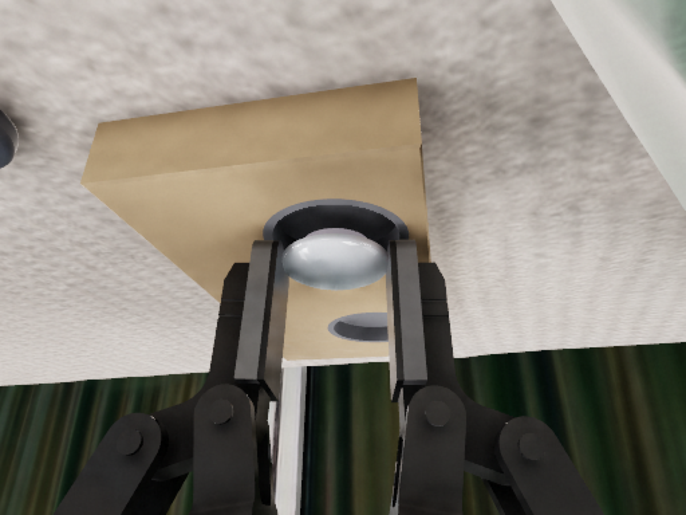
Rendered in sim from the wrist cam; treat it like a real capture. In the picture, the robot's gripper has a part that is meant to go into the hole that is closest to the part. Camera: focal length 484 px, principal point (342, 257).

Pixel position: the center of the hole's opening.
(336, 239)

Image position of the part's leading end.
(335, 246)

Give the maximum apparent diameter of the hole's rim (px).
127

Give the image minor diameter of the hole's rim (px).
62

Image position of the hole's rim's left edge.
(272, 237)

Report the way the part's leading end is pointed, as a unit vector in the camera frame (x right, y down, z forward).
[0.01, -0.88, 0.48]

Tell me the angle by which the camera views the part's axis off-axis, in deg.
60

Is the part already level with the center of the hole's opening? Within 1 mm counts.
Yes

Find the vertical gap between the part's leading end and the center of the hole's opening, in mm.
0

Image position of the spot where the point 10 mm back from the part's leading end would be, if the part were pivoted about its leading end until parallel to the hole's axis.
(335, 279)

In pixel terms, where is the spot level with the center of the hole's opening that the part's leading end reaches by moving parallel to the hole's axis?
(335, 245)

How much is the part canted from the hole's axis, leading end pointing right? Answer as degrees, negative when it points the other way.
0

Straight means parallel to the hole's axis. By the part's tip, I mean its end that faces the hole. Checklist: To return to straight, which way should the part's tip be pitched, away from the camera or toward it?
The tip should be pitched 2° toward the camera.

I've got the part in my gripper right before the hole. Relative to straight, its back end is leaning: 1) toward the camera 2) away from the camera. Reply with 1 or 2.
1

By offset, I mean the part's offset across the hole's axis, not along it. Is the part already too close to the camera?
No

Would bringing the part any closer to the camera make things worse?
No

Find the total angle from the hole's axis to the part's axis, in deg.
2
